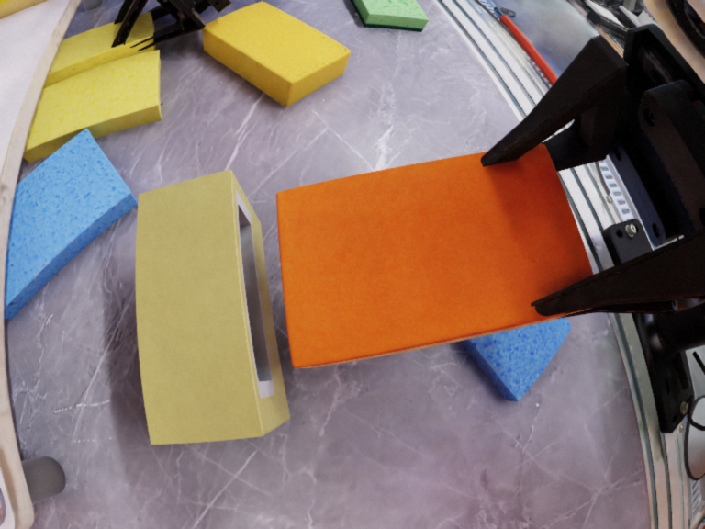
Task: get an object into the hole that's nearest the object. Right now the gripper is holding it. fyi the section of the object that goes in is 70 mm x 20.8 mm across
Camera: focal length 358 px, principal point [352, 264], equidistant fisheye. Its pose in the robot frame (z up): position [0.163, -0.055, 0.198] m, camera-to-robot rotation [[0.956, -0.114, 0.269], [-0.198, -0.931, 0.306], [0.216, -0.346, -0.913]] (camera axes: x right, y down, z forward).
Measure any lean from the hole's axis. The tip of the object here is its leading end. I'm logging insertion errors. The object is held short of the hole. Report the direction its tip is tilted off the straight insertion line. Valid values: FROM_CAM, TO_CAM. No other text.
FROM_CAM

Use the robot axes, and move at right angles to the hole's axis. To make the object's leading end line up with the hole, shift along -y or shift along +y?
-y

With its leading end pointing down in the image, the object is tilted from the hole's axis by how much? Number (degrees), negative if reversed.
0

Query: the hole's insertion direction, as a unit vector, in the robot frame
[-0.98, 0.00, -0.22]

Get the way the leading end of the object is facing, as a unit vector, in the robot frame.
[-0.93, 0.06, -0.37]

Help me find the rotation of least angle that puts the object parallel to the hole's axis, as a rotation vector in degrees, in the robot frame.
[-1, 9, 3]

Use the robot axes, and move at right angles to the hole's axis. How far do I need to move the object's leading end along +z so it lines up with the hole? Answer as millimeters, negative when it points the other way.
-1.1

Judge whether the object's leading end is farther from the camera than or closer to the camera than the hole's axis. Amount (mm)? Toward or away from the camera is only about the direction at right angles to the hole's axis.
0.5 mm closer

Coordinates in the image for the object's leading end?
[287, 279]

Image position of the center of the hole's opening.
[252, 292]

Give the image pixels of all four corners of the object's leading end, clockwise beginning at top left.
[273, 191], [289, 212], [305, 368], [288, 367]

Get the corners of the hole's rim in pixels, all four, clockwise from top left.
[237, 202], [250, 224], [272, 381], [258, 381]

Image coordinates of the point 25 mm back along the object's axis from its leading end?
[349, 268]

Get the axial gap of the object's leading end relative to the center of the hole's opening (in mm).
15.2

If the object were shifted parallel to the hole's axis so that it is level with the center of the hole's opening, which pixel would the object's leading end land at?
[251, 286]

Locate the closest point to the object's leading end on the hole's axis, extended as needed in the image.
[289, 285]

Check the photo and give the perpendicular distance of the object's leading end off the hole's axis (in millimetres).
2.4
